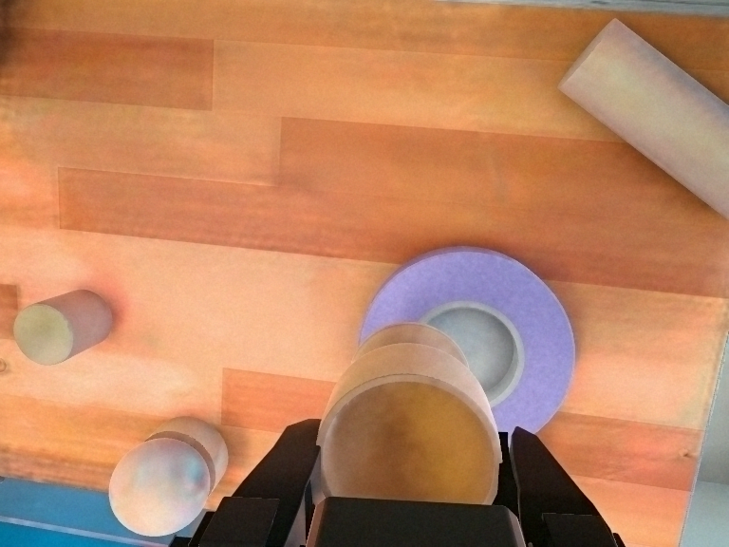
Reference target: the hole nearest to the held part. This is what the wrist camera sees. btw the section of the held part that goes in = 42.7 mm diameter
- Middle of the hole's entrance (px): (463, 358)
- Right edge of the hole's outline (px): (518, 356)
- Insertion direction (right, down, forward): [0.12, -0.19, 0.98]
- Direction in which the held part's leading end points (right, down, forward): [0.10, -0.16, 0.98]
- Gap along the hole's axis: 37.5 mm
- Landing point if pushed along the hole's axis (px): (412, 346)
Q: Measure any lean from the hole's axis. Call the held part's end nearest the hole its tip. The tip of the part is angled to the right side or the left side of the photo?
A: It is angled to the left side.
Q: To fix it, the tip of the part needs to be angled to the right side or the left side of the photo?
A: It needs to be angled to the right side.
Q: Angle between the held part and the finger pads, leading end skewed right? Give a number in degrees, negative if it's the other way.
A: 1
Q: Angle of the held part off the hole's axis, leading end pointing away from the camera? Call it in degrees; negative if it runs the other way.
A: 1
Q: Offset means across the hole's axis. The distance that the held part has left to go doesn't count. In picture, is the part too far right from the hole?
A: No
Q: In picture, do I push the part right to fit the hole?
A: Yes
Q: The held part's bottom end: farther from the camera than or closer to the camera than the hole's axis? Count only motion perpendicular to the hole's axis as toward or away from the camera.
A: Closer
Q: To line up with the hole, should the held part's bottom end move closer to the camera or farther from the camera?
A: Farther
